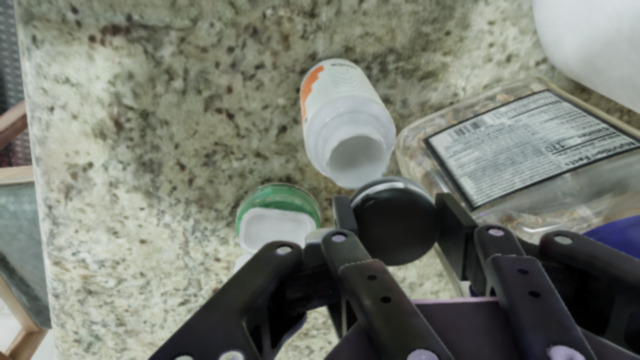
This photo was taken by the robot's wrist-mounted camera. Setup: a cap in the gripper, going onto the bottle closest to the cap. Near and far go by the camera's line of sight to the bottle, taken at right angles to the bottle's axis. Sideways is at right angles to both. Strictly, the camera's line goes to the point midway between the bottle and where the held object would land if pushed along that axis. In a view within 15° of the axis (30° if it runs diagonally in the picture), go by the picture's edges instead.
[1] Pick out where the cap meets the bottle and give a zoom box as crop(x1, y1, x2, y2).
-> crop(250, 80, 440, 270)
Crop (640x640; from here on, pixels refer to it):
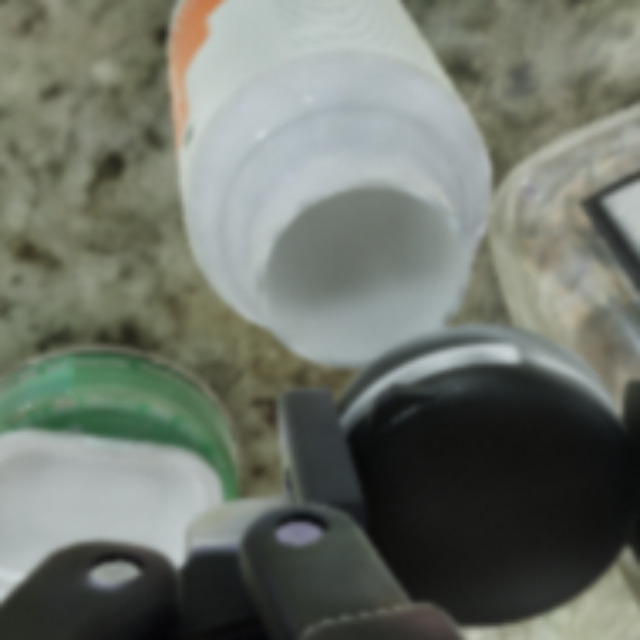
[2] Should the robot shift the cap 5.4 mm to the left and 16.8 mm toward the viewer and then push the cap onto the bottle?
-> Not yet. Tilt the cap's tail end 4 degrees to the right and 4 degrees away from the viewer, pivoting on its leading end. Then make that move, and push it straight on.
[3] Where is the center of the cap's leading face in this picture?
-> [467, 450]
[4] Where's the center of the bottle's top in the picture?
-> [363, 278]
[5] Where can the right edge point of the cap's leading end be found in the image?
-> [613, 406]
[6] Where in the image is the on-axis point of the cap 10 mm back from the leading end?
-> [480, 495]
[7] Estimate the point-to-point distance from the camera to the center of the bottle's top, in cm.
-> 18.5 cm
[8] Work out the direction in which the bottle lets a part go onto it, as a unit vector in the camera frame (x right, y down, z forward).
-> [-0.08, -0.53, 0.84]
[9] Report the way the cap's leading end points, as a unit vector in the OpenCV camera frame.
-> [0.00, -0.49, 0.87]
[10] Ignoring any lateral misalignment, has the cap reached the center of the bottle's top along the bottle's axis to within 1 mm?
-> No
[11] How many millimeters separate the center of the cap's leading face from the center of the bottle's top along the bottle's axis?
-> 24.1 mm
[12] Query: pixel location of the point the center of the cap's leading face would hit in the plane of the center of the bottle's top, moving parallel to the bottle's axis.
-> [430, 354]
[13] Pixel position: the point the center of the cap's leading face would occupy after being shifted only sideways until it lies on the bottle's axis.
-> [394, 369]
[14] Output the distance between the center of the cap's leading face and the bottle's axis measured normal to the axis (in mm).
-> 17.7
